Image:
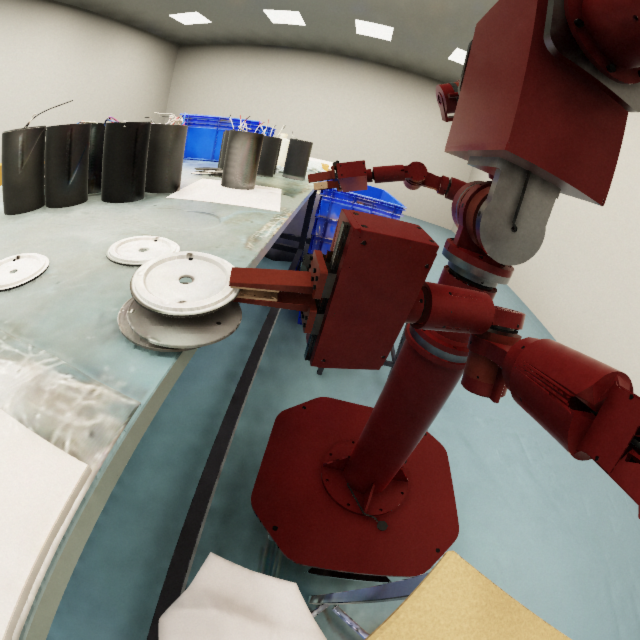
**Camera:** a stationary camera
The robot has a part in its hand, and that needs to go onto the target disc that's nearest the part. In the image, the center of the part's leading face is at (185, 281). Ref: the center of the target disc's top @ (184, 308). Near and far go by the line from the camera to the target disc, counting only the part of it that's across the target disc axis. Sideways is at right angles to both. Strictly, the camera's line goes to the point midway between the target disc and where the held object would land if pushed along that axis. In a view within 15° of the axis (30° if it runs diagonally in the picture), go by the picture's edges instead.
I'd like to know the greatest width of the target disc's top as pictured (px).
115
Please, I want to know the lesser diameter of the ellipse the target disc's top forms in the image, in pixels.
63
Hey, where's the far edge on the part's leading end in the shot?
(186, 254)
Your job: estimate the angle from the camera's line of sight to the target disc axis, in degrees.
59
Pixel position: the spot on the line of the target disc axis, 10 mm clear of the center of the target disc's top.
(184, 297)
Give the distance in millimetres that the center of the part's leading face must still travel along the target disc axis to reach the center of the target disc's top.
14.9 mm
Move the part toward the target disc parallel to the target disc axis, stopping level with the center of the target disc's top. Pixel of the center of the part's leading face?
(185, 297)
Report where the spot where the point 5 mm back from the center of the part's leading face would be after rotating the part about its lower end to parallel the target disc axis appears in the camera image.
(185, 275)
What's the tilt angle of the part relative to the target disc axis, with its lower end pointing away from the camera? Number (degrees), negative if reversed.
7
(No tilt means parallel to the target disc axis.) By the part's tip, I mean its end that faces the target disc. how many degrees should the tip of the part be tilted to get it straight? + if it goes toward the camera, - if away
+7°
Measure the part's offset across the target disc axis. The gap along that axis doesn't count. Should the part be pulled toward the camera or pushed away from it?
pulled
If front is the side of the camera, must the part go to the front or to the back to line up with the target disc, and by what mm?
To the front, 18.9 mm.
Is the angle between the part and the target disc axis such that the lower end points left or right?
right
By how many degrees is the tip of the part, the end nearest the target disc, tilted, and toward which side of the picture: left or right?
2° to the right
